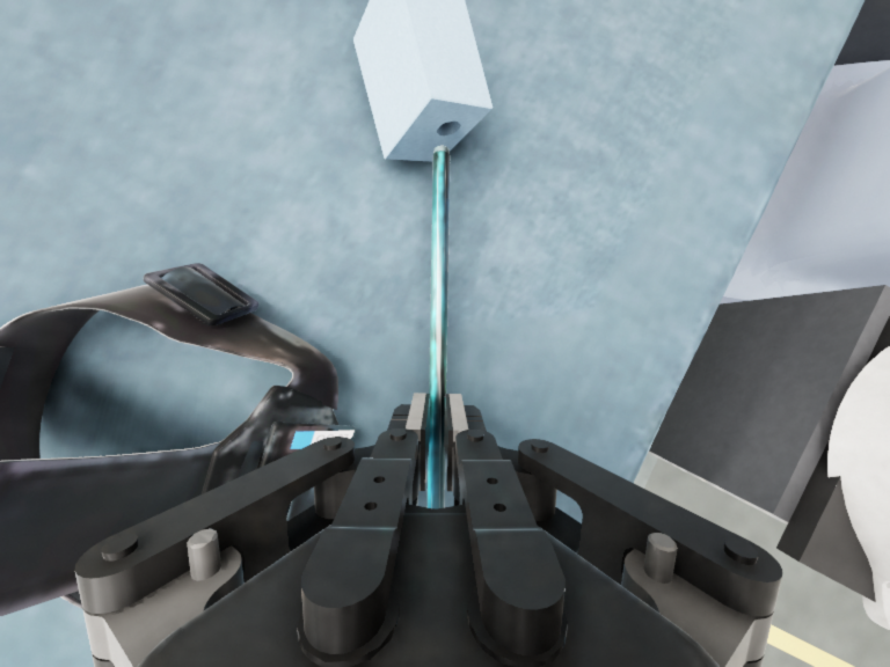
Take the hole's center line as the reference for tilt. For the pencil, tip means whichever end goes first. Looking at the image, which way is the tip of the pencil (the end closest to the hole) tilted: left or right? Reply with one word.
right
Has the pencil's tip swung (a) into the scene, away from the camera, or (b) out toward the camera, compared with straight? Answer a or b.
a
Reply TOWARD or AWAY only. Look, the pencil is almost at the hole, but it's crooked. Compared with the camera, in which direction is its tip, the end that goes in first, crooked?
AWAY
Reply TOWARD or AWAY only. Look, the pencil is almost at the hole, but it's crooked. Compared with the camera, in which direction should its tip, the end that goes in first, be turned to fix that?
TOWARD
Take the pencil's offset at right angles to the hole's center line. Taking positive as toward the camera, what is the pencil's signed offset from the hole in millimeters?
+2.8 mm
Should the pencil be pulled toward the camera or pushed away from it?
pushed
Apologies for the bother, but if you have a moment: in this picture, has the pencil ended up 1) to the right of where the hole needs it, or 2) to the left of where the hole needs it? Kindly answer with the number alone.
2
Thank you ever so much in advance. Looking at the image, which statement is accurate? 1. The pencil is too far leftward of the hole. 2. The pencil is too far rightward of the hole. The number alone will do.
1
